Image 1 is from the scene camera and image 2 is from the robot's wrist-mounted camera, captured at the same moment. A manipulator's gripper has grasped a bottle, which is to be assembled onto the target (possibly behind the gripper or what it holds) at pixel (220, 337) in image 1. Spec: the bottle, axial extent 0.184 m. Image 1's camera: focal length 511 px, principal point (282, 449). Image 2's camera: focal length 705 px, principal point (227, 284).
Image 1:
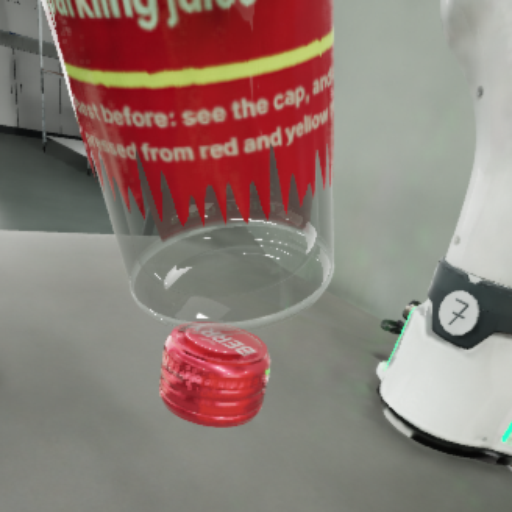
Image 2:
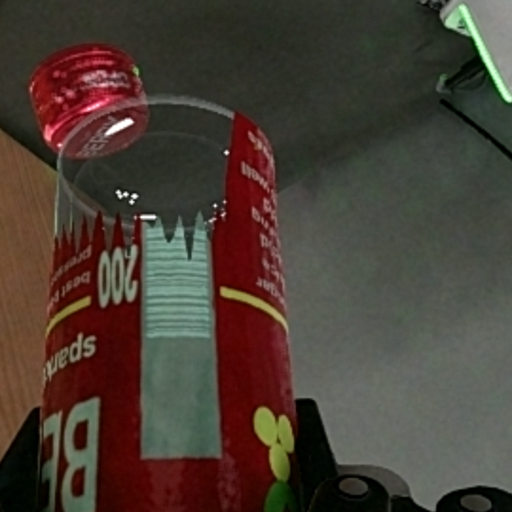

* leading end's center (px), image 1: (234, 283)
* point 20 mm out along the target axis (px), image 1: (233, 259)
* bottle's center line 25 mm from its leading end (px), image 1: (219, 186)
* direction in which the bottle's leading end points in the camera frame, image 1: [0.06, 0.66, 0.75]
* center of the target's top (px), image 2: (100, 138)
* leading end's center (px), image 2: (166, 160)
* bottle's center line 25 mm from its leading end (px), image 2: (167, 242)
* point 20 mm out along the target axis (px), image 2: (121, 209)
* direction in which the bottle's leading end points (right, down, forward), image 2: [-0.05, -0.87, 0.49]
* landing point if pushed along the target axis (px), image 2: (155, 125)
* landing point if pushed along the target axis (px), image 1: (228, 318)

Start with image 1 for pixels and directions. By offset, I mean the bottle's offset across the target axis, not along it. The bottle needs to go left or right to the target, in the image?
Left

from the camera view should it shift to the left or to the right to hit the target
to the left

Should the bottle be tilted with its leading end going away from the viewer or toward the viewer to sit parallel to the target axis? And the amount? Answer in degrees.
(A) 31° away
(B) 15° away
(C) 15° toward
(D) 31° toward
C

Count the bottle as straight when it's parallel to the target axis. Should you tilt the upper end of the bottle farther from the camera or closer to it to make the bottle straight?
farther

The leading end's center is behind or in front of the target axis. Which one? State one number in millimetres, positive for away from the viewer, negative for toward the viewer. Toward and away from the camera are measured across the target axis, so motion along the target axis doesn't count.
14.3

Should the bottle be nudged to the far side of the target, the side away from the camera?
No

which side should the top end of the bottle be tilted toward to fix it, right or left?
right
